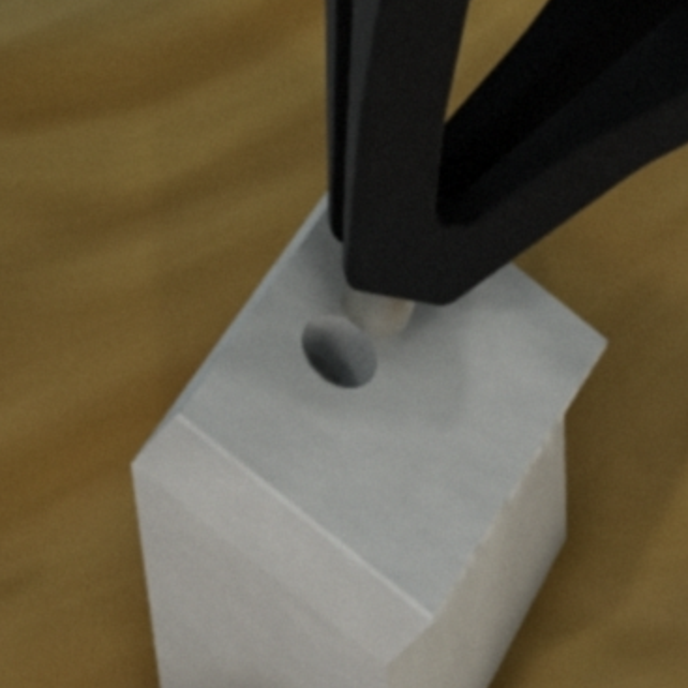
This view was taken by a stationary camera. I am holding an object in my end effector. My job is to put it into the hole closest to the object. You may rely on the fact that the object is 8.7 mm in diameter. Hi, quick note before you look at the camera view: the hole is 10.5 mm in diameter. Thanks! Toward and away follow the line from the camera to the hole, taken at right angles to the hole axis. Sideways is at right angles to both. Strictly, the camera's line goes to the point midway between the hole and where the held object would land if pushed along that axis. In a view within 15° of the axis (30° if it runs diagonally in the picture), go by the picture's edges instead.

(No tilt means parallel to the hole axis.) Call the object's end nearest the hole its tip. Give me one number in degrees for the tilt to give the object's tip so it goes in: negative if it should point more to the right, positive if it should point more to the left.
+12°
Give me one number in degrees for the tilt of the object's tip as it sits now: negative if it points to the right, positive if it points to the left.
-12°
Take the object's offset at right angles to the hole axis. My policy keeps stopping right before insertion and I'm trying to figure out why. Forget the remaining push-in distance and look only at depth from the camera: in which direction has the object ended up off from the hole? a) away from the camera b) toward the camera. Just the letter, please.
a
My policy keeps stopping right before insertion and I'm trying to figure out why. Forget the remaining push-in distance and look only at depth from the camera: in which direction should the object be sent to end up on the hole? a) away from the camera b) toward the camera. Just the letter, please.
b
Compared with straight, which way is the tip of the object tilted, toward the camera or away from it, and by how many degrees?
Toward the camera, 9°
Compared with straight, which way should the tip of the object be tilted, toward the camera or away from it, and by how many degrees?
Away from the camera, 9°
